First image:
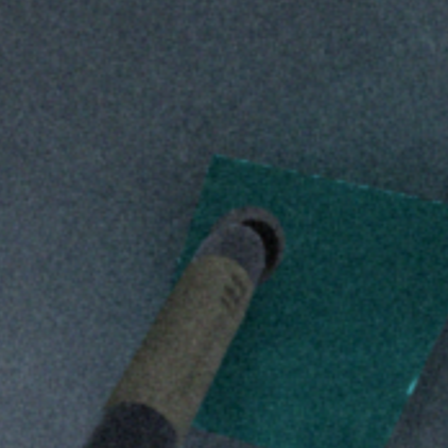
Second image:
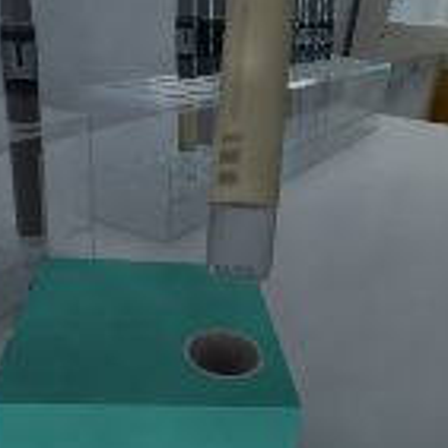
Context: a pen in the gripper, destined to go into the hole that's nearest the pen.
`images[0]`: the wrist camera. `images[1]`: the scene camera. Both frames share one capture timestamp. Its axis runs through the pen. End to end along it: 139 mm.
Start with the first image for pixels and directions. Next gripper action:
Tilt the pen's rear end 9° right and 28° toward the top of the picture, pivoting on its leading end. Shift the pen 0.6 mm right. Then push it straight in.
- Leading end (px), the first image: [235, 251]
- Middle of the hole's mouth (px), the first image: [243, 249]
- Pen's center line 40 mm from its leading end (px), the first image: [145, 419]
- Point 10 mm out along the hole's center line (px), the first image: [240, 248]
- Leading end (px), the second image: [236, 282]
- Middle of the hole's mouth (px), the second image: [224, 352]
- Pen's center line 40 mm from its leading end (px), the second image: [260, 13]
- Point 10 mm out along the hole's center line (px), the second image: [232, 295]
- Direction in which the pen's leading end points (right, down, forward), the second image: [-0.09, 0.99, -0.07]
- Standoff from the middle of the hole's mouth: 12.0 mm
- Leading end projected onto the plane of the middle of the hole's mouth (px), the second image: [227, 349]
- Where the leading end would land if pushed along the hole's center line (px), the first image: [238, 252]

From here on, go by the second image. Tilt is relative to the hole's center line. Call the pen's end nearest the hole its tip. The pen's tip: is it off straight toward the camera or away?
Toward, by 29°.

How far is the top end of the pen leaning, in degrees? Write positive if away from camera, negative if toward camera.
+29°
